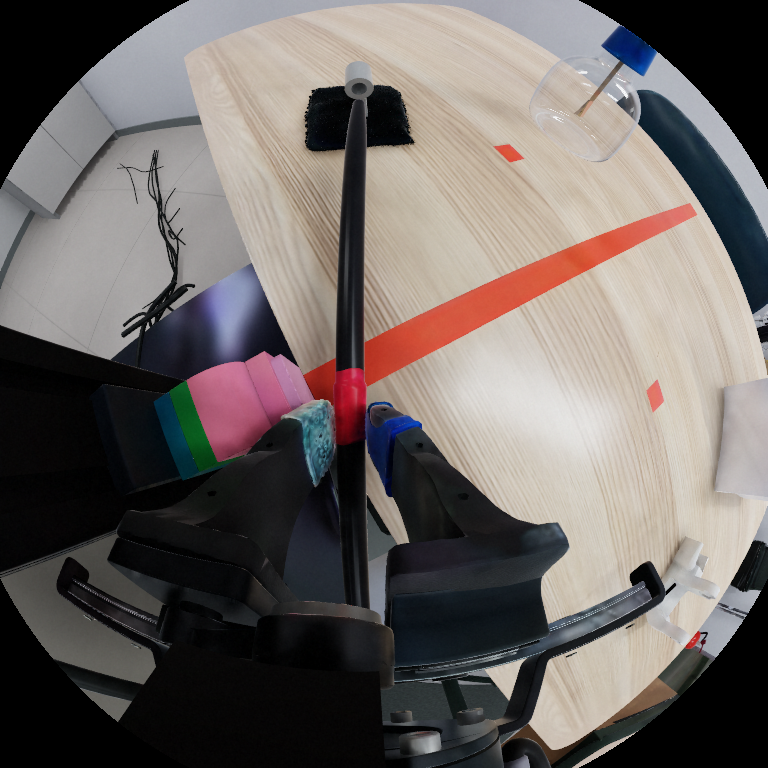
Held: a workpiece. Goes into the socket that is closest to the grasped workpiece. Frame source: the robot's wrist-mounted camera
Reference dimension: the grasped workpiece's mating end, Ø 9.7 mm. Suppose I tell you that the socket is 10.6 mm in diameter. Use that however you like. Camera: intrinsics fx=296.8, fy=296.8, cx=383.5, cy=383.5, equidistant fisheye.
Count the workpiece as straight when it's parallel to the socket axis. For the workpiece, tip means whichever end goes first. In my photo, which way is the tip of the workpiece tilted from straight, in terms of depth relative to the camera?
Toward the camera
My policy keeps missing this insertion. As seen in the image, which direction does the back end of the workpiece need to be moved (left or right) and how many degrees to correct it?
Right, 4 degrees
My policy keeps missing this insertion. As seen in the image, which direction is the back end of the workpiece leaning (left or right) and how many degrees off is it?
Left, 4 degrees
